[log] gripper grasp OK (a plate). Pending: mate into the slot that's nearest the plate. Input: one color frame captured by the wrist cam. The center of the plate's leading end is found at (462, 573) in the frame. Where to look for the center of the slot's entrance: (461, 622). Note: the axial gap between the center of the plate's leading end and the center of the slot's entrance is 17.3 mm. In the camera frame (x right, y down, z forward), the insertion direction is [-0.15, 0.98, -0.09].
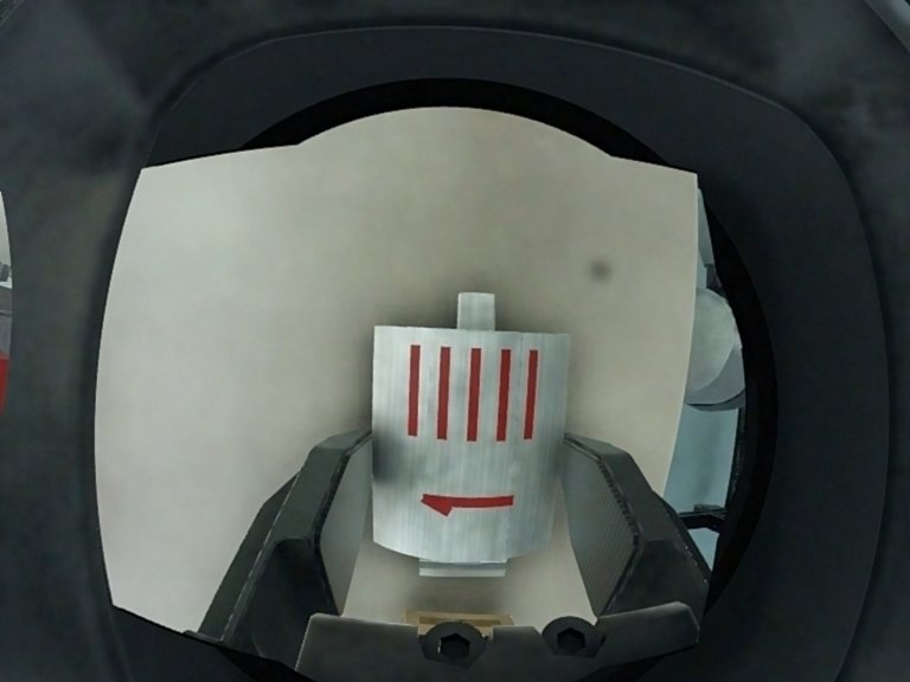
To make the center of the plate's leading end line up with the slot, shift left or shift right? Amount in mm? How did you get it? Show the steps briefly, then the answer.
Leading end at (462, 573), slot at (461, 622)
Gap along the axis ≈ 17.3 mm
Pushed straight in, it lands at (453, 620)
Its miss has a component of 8.1 px left
Scale that way ≈ 3.38 px/mm
Offset = 8.1 / 3.38 = 2.4 mm
Final answer: right, 2.4 mm
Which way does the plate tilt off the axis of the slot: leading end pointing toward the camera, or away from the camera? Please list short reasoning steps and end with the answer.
If it were straight, the plate would be seen about 62° from end-on
It's seen about 55° from end-on
Its back end leans 62 - 55 = 7° toward the camera, so its leading end points away from the camera
Final answer: away
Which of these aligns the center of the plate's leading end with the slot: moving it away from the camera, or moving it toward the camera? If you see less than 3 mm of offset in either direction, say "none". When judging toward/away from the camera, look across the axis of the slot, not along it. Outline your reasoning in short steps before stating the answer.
Leading end at (462, 573), slot at (461, 622)
Gap along the axis ≈ 17.3 mm
Pushed straight in, it lands at (453, 620)
Its miss has a component of 0.4 px away from the camera
Scale that way ≈ 1.77 px/mm
Offset = 0.4 / 1.77 = 0.2 mm
Final answer: none
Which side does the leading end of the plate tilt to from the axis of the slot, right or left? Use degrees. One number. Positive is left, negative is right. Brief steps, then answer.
Leading end at (462, 573)
50 mm back along its center line: (472, 404)
If it were straight, that would be at (490, 403)
The difference has a component of 17.1 px left
At about 3.91 px/mm, that's 17.1 / 3.91 = 4.4 mm
Its back end leans asin(4.4 / 50) = 5° that way, so its leading end points right
Final answer: -5
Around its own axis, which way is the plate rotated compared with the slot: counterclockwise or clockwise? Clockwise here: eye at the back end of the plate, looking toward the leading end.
clockwise
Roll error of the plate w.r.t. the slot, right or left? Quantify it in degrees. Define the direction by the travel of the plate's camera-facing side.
left, 4°
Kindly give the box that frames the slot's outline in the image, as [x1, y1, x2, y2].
[420, 616, 501, 626]
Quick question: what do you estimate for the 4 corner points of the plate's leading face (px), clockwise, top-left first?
(419, 569), (503, 570), (504, 576), (419, 575)
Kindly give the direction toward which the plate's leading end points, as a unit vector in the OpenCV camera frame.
[-0.04, 1.00, 0.03]
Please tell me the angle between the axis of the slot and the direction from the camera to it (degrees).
55°
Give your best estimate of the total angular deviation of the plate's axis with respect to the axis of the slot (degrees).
9°
